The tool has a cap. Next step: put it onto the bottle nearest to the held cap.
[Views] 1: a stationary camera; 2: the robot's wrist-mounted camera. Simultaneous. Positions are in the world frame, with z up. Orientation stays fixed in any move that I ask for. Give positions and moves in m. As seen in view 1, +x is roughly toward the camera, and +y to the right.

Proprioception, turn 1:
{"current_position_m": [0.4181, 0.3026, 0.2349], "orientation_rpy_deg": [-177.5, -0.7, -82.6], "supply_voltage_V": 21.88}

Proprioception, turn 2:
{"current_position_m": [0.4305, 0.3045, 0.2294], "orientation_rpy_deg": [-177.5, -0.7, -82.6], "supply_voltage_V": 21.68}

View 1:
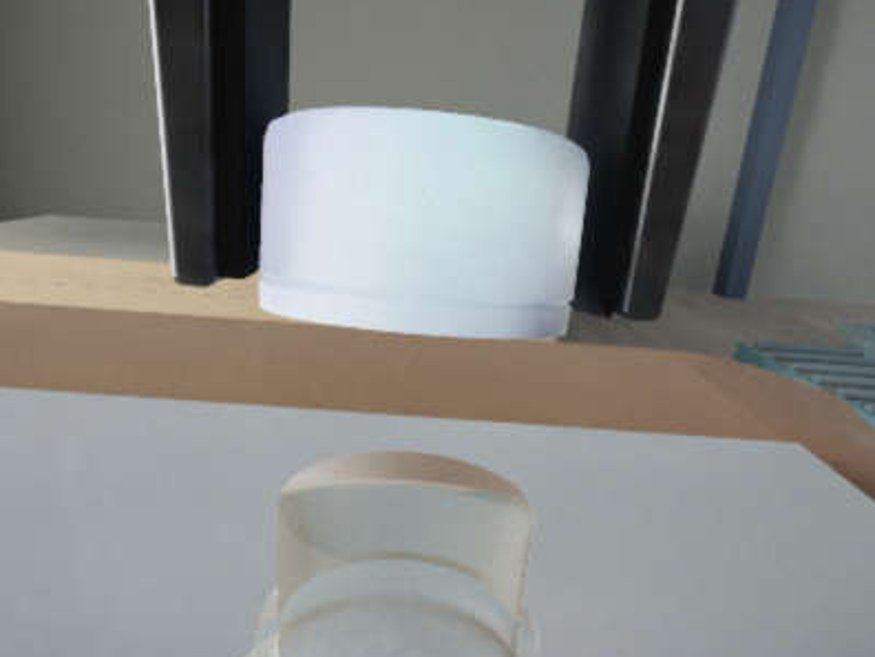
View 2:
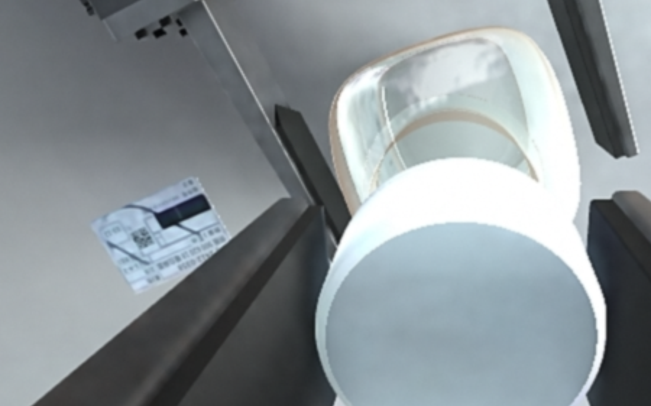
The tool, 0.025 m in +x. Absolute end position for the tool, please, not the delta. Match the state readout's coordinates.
[0.4555, 0.3045, 0.2294]
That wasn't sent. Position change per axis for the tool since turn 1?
[0.0124, 0.0019, -0.0055]
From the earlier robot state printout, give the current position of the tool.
[0.4305, 0.3045, 0.2294]
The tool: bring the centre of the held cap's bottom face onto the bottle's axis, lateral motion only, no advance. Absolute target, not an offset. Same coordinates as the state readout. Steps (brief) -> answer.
Now at [0.4305, 0.3045, 0.2294]
Move by [0.0046, 0.0012, 0.0000]
x: 0.4305 + 0.0046 = 0.4351
y: 0.3045 + 0.0012 = 0.3057
z: 0.2294 + 0.0000 = 0.2294
Answer: [0.4351, 0.3057, 0.2294]
